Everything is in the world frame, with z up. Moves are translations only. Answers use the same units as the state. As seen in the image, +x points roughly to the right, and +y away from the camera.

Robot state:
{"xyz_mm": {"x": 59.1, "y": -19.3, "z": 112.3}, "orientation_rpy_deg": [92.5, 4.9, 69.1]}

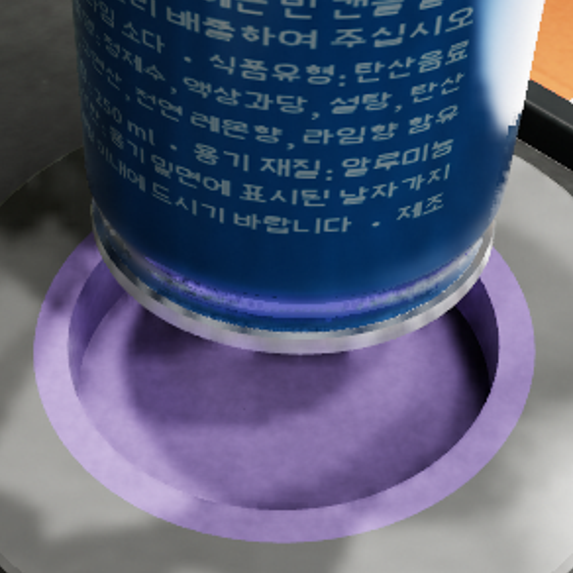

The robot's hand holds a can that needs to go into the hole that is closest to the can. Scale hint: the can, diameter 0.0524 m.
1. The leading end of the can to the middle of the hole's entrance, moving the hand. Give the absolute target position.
{"x": 57.1, "y": -27.8, "z": 99.2}
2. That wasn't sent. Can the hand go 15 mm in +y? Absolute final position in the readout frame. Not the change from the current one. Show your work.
Now at {"x": 59.1, "y": -19.3, "z": 112.3}
Move by {"x": 0.0, "y": 15.0, "z": 0.0}
x: 59.1 + 0.0 = 59.1
y: -19.3 + 15.0 = -4.3
z: 112.3 + 0.0 = 112.3
=> {"x": 59.1, "y": -4.3, "z": 112.3}
